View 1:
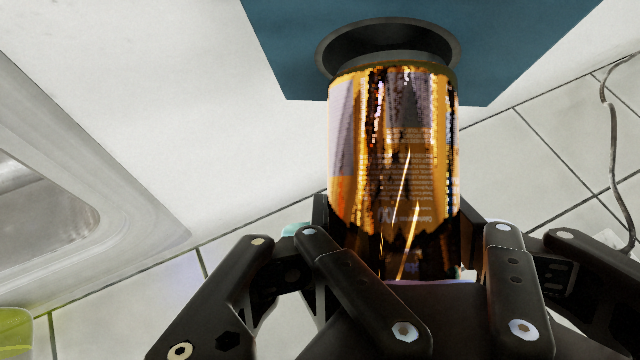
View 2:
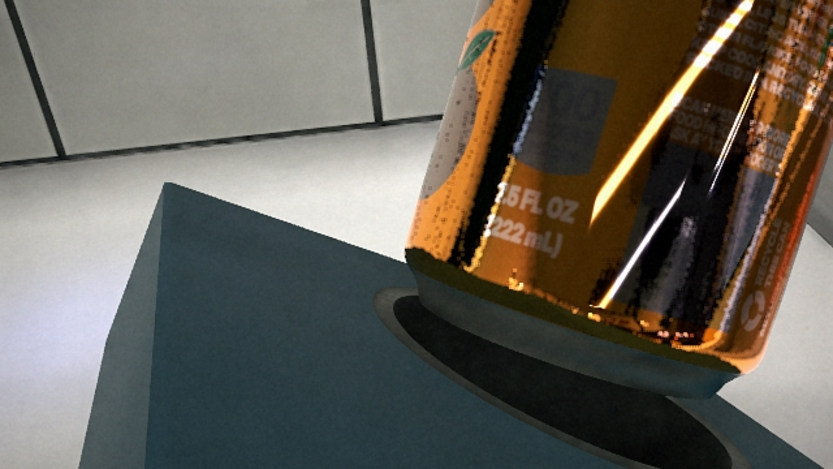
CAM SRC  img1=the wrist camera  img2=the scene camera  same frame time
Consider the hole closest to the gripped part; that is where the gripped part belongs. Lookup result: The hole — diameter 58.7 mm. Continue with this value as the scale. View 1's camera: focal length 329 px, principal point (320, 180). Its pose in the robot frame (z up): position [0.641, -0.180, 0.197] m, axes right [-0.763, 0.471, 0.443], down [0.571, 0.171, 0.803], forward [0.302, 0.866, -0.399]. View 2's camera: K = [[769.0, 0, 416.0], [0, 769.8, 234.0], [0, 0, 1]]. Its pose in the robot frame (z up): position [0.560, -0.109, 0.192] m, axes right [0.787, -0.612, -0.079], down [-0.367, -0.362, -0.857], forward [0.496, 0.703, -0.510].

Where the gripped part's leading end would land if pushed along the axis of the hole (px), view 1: (389, 61)
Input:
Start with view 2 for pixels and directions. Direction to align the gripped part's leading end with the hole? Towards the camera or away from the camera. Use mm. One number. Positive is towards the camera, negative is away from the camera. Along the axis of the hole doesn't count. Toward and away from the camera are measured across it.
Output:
-2.1
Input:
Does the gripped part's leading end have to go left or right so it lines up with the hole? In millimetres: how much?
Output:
Right, 1.4 mm
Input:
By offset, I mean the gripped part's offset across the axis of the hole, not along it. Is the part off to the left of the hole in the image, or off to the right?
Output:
It's off to the left.
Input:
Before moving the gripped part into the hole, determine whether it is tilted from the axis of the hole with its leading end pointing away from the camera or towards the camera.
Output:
Towards
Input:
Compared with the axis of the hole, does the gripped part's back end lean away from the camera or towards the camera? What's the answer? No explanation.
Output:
Away
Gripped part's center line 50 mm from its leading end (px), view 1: (390, 179)
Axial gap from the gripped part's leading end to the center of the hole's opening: 4.8 mm
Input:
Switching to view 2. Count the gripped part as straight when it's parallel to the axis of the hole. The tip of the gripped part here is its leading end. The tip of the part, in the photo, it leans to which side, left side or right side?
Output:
right
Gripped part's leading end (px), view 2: (560, 345)
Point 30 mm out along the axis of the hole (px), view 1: (381, 124)
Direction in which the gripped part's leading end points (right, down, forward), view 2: [-0.29, 0.96, 0.04]
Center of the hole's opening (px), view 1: (384, 62)
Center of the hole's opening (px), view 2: (557, 372)
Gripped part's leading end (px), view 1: (389, 71)
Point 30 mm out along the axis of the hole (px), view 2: (633, 206)
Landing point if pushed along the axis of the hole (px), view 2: (548, 371)
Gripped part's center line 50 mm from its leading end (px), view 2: (652, 47)
